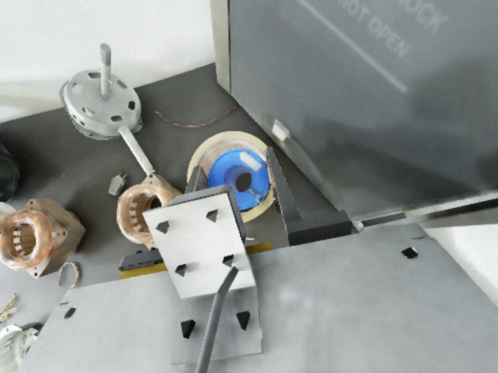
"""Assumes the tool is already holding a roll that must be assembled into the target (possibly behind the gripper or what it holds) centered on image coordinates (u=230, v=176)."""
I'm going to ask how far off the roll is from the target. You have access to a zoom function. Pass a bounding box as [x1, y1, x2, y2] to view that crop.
[150, 80, 350, 280]
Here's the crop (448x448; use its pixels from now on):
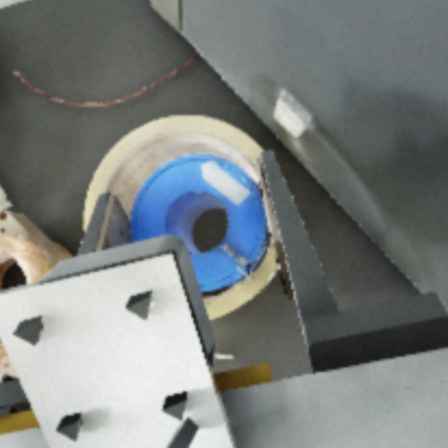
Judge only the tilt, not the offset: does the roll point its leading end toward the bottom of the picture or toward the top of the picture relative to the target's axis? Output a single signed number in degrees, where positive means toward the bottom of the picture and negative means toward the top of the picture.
+1
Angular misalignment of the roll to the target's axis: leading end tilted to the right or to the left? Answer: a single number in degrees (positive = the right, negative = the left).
-1
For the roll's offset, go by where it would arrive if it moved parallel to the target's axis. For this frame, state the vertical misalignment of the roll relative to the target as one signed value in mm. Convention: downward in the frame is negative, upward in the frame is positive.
-7.4 mm
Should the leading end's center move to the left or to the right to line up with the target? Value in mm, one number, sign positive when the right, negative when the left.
-16.6
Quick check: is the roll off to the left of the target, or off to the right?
It's off to the right.
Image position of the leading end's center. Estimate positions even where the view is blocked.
(216, 232)
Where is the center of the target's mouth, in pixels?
(181, 217)
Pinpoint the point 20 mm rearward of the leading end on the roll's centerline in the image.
(208, 228)
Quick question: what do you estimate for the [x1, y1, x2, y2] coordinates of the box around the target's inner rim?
[101, 133, 266, 303]
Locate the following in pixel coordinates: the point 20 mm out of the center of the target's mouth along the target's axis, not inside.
(169, 212)
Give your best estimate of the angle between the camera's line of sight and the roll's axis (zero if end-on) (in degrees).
11
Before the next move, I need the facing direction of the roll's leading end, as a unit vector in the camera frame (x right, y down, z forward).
[0.15, 0.07, 0.99]
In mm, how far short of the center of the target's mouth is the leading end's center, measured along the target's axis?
Unclear at this size: probably 0 to 10 mm. A closer look would settle it.
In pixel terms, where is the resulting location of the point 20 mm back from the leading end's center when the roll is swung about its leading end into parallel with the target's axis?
(207, 229)
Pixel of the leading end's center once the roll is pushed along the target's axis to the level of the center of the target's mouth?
(216, 233)
